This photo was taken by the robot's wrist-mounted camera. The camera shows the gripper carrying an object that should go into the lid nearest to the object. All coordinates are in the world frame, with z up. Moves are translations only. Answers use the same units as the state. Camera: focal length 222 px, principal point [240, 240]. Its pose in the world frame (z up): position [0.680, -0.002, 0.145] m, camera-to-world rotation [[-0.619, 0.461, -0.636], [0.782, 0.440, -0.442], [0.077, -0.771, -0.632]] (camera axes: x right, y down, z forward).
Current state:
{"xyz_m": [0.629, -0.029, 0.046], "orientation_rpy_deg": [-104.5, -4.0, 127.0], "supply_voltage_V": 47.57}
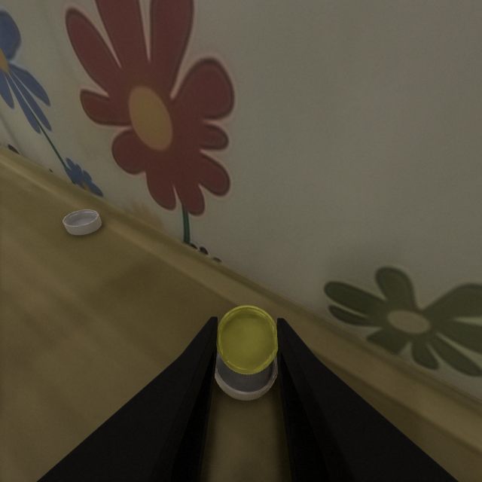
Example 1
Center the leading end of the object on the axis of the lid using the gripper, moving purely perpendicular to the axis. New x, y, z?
[0.625, -0.030, 0.046]
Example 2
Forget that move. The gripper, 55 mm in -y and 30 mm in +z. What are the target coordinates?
[0.629, -0.084, 0.076]
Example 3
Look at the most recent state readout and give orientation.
[-104.5, -4.0, 127.0]
